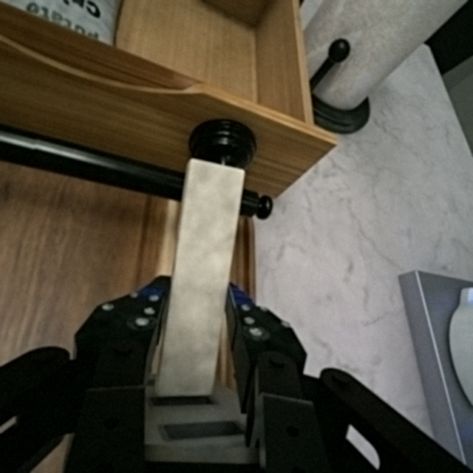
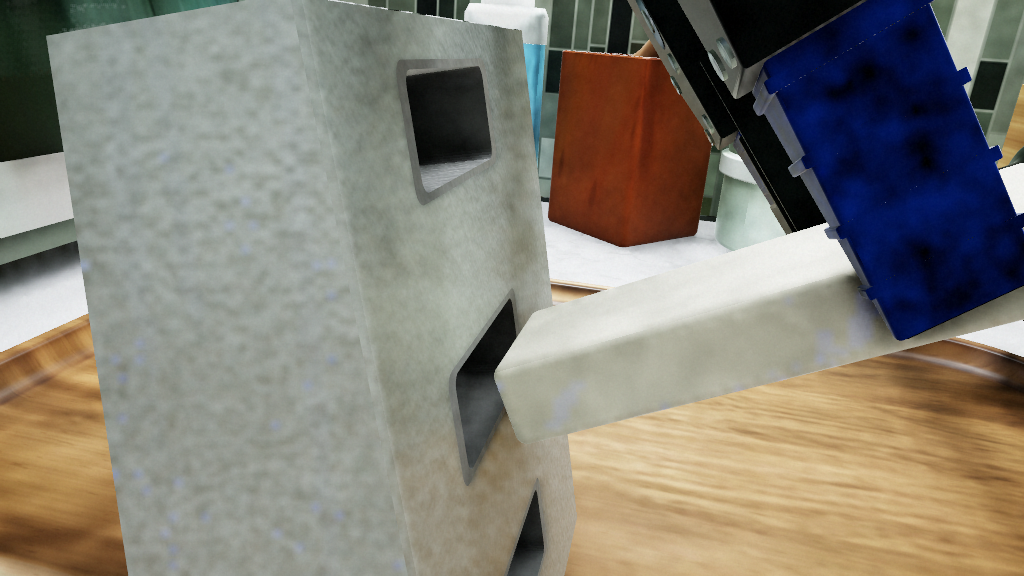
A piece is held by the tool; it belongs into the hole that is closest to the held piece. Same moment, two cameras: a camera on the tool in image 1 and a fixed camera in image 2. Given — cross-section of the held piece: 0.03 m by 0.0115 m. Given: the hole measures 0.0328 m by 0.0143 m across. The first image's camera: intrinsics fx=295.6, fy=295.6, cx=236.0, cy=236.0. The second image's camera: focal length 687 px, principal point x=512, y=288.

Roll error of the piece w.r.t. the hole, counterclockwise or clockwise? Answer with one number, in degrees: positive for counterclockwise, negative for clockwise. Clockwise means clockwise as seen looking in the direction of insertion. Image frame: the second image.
-4.6
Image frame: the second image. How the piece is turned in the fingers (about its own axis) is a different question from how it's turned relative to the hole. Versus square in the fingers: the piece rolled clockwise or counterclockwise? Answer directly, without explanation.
Counterclockwise
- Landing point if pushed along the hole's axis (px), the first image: x=182, y=400
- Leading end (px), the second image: x=524, y=372
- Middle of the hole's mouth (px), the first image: x=182, y=400
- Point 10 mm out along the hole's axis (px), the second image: x=556, y=372
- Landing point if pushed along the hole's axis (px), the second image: x=493, y=372
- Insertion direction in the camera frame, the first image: [-0.10, 0.97, -0.24]
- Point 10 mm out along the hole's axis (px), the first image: x=185, y=380
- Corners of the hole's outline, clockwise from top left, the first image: x=149, y=397, x=207, y=396, x=215, y=404, x=153, y=406
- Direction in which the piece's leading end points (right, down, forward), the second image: [-0.92, 0.29, 0.27]
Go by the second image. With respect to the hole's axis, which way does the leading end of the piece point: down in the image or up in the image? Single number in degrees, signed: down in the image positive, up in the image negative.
13.9
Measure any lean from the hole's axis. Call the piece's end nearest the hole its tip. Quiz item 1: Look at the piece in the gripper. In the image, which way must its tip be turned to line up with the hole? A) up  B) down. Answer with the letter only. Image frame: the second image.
A
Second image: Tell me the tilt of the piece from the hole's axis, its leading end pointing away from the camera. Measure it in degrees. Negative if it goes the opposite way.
3.2
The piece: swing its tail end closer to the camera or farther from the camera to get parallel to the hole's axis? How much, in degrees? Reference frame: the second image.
3.2 degrees farther
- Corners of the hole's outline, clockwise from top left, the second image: x=511, y=295, x=521, y=371, x=469, y=474, x=454, y=377
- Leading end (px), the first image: x=183, y=391
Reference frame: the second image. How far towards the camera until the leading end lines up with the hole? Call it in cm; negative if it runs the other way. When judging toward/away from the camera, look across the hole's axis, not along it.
0.03
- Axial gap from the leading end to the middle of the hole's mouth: 0.49 cm
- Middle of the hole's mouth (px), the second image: x=493, y=373
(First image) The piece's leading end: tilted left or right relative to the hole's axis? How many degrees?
1.1 degrees left
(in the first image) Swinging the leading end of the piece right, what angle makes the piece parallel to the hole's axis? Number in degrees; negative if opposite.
1.1
